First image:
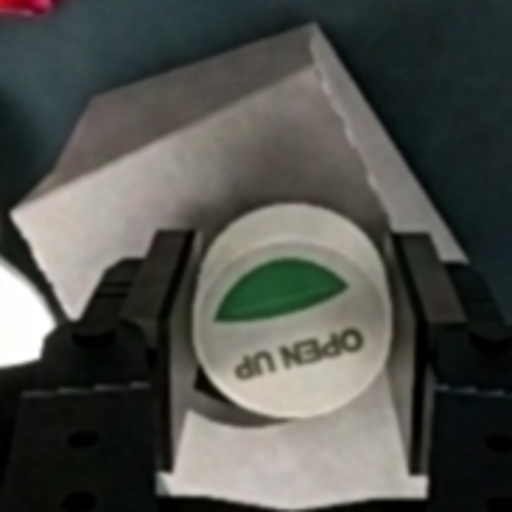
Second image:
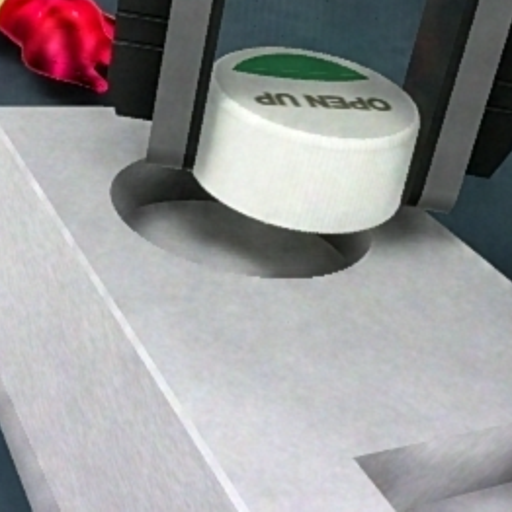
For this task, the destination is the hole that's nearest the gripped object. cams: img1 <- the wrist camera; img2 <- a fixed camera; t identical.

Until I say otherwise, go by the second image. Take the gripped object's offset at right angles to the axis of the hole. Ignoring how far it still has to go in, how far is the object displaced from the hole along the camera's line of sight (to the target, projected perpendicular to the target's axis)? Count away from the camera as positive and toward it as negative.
+8.5 mm

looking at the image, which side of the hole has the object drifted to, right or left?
right

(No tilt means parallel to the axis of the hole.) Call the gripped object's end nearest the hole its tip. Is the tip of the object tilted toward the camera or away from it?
away
